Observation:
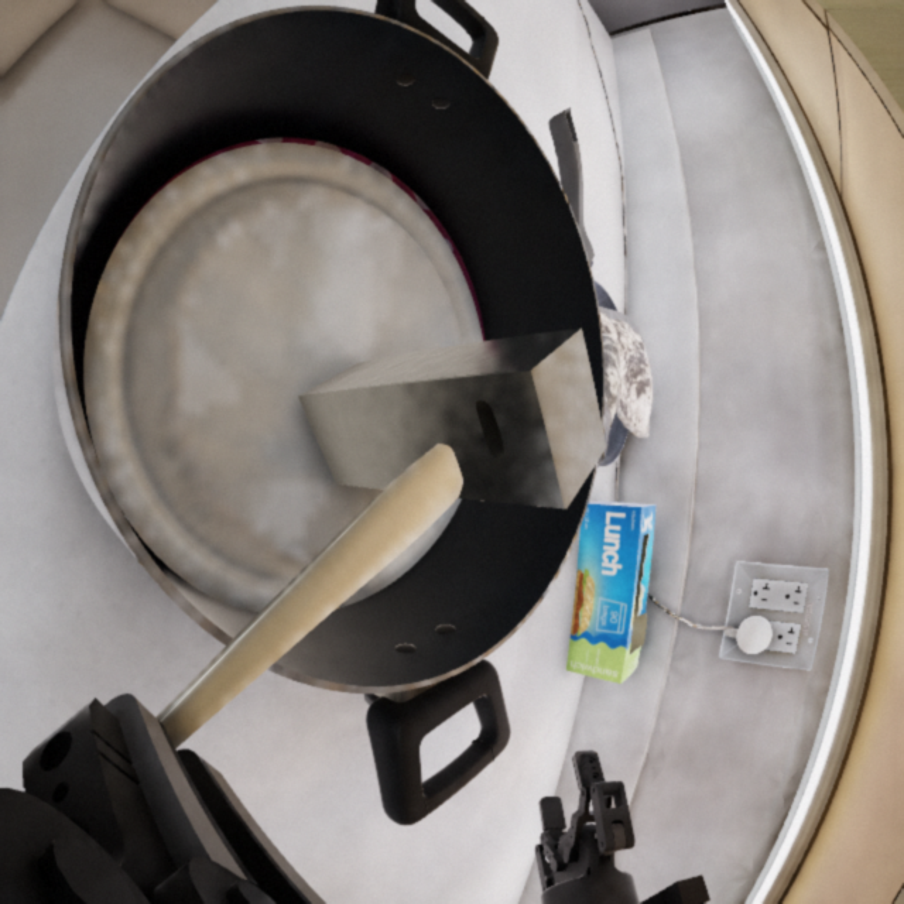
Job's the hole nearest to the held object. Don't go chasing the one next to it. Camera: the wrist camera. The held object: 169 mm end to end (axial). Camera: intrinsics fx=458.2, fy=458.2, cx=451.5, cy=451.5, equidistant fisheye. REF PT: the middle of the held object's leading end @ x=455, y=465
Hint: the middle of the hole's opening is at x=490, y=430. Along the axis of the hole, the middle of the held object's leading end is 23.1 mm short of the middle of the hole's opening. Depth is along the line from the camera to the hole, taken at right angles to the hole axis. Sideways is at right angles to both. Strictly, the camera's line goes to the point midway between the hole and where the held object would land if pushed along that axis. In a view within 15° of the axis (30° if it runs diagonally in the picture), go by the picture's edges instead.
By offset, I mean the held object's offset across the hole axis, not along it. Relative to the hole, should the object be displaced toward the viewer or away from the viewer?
Away from the viewer

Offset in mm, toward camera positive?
5.7 mm
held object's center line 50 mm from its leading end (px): x=298, y=613
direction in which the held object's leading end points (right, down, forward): [0.55, -0.50, 0.66]
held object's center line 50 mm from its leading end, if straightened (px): x=296, y=610
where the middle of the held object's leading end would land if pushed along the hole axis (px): x=503, y=420
